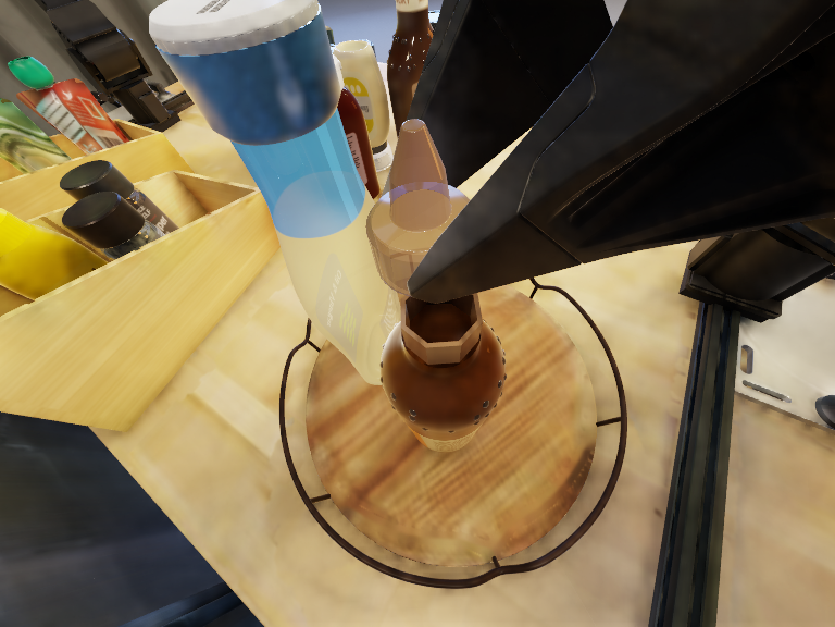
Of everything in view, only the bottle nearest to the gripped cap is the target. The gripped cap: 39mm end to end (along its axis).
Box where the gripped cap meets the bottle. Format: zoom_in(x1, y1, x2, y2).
zoom_in(260, 60, 620, 420)
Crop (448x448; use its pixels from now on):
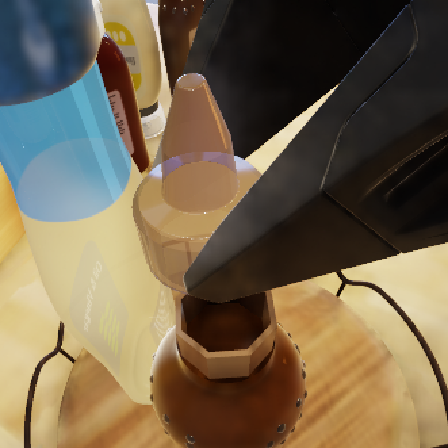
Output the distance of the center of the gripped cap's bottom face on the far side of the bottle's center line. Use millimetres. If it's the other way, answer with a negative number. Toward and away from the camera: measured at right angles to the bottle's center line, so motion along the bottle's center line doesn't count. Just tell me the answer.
+16.9
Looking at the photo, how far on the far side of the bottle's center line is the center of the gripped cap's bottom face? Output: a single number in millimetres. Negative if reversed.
+16.9
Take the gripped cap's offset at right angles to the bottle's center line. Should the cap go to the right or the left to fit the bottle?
It should go to the right.
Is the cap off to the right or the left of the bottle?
It's off to the left.
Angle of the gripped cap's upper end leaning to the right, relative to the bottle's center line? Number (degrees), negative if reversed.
0
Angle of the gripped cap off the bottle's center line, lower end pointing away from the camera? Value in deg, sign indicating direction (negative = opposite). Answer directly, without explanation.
0
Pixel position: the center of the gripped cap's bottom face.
x=205, y=246
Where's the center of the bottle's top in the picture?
x=224, y=311
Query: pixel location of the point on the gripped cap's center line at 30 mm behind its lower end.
x=195, y=132
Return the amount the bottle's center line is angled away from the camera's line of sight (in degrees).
31°
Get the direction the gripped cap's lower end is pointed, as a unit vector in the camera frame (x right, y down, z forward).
[0.08, 0.51, 0.85]
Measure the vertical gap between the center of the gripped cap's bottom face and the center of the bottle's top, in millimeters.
3.9 mm
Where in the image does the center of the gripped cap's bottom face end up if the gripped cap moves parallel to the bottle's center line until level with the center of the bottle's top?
x=206, y=256
